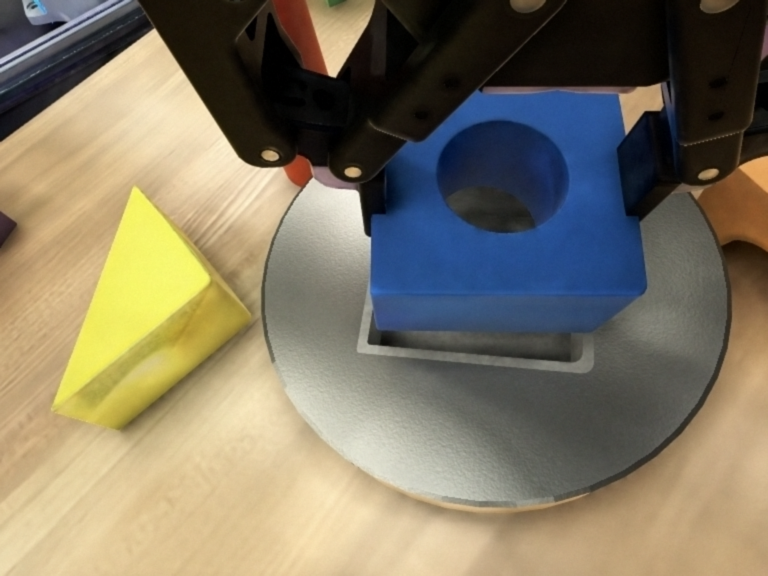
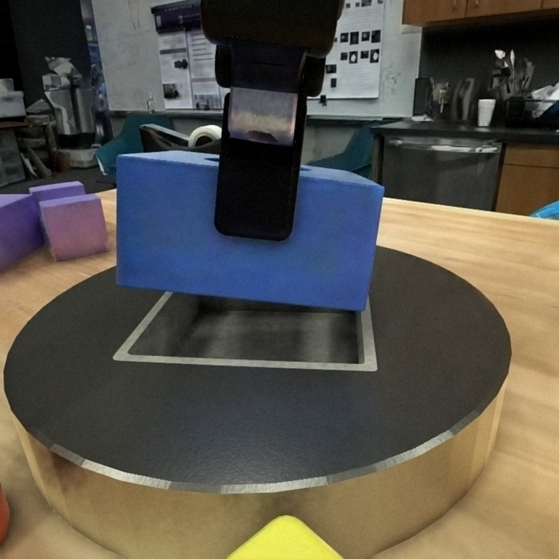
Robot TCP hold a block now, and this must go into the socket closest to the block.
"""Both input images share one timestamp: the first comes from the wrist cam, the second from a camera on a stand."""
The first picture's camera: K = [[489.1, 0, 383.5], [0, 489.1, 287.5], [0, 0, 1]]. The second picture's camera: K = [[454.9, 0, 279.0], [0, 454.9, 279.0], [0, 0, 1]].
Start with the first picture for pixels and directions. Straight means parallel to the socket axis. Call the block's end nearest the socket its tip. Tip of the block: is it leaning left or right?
Left.
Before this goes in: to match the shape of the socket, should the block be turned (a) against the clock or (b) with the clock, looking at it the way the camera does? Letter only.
b
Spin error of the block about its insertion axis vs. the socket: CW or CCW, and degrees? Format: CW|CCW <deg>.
CCW 6.6
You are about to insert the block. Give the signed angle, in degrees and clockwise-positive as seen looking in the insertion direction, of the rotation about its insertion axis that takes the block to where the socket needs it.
+6.6°
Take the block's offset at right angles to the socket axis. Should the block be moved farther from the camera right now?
No
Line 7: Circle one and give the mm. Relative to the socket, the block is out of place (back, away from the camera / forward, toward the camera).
Back, away from the camera, 3.6 mm
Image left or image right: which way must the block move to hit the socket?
Image left
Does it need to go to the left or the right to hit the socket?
left
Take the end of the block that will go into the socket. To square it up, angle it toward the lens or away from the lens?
Toward the lens
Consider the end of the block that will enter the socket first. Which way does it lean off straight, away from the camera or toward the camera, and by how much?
Away from the camera, 7.6°
